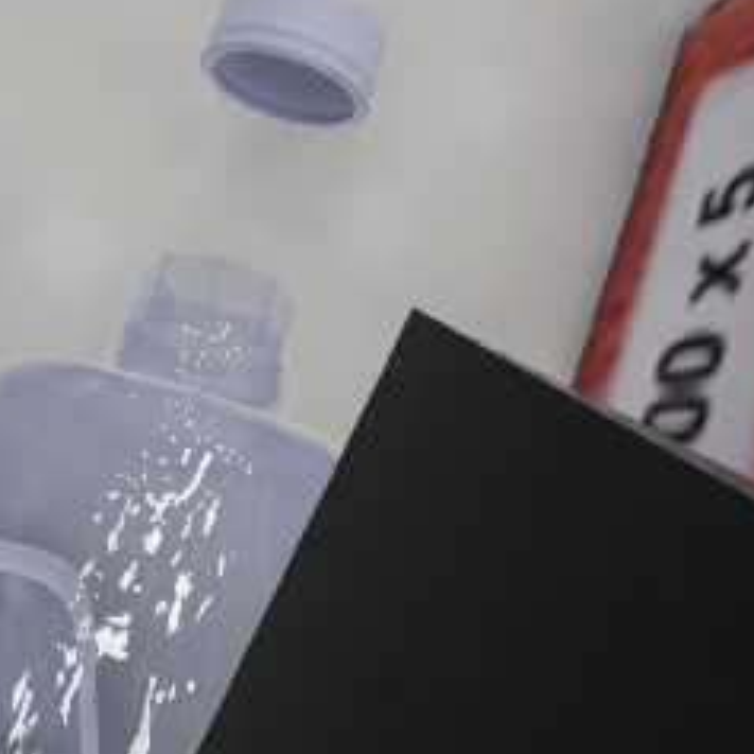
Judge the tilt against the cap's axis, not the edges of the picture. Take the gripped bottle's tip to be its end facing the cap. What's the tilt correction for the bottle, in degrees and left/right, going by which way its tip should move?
2° right

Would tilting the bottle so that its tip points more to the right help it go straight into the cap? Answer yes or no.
yes

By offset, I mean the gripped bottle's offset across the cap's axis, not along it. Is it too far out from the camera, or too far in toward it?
Too far out from the camera, 6.1 mm.

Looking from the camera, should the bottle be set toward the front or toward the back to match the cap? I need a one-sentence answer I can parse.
It should be set toward the front.

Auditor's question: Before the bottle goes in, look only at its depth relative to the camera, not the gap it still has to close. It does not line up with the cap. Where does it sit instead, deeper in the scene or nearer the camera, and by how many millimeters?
Deeper in the scene, 6.1 mm

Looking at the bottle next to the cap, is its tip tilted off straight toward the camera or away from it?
Its tip is tilted off away from the camera.

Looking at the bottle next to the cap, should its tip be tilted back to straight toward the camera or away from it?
Its tip should be tilted back toward the camera.
